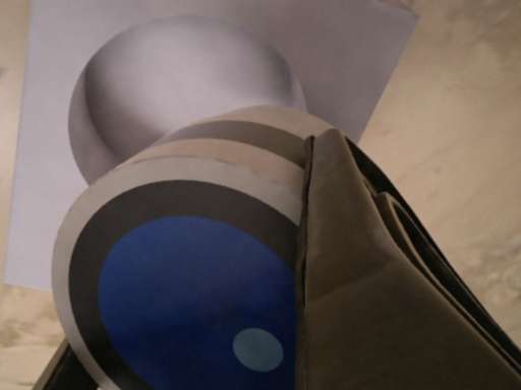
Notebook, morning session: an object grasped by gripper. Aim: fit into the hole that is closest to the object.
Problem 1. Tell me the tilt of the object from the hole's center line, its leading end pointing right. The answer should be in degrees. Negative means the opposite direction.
20
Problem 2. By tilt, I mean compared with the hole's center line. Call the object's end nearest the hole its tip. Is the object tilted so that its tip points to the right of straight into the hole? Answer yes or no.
yes
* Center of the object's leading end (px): (269, 213)
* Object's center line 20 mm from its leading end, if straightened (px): (282, 267)
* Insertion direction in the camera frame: [-0.05, -0.59, 0.81]
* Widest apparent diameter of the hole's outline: 240 px
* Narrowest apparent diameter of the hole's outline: 221 px
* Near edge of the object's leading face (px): (267, 104)
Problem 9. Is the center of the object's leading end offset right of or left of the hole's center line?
Right
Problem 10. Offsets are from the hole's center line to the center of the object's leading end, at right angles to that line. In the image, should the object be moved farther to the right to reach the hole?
No
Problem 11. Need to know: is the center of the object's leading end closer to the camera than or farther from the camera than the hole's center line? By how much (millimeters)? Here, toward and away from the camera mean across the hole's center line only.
10.3 mm farther
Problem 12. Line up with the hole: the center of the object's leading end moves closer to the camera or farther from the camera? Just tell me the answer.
Closer
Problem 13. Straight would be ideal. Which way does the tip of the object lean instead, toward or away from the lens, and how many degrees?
Away from the lens, 13°
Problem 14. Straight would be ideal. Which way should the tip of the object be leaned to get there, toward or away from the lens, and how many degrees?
Toward the lens, 13°
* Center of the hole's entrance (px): (189, 138)
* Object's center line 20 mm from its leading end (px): (245, 250)
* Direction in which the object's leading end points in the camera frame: [0.31, -0.42, 0.85]
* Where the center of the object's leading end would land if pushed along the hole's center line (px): (259, 165)
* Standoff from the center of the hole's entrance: 22.8 mm
